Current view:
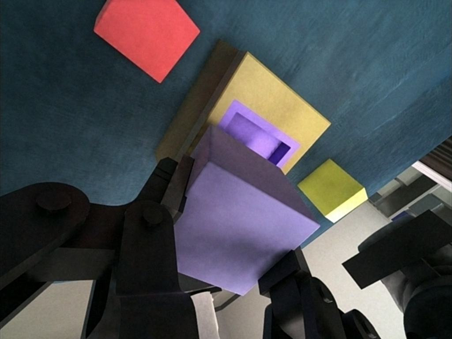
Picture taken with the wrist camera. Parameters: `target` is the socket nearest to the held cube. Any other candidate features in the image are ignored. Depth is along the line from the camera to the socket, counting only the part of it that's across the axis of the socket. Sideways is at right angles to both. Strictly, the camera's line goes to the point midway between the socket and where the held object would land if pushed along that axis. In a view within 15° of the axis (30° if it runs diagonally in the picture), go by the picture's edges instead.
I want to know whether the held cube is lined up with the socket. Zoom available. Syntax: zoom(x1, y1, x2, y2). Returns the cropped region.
zoom(110, 60, 340, 290)
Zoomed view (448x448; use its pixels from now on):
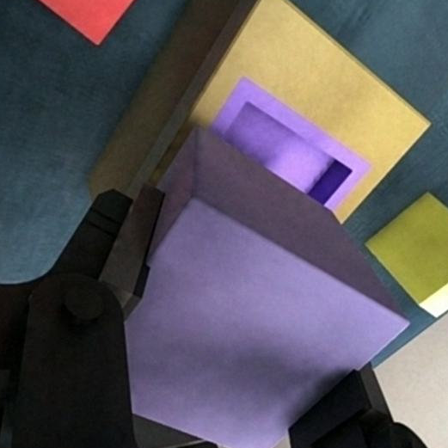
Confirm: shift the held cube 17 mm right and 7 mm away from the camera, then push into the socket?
No. Tilt the held cube's back end 5° right and 9° away from the camera, pivoting on its leading end. Then make that move, and slide it straight in.
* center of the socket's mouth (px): (261, 195)
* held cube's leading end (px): (221, 232)
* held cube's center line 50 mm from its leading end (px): (233, 356)
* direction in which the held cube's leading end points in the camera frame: [-0.06, -0.44, 0.89]
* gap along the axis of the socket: 20 mm
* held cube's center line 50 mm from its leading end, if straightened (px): (266, 371)
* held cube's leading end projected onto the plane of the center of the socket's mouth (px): (211, 200)
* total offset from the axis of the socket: 19 mm
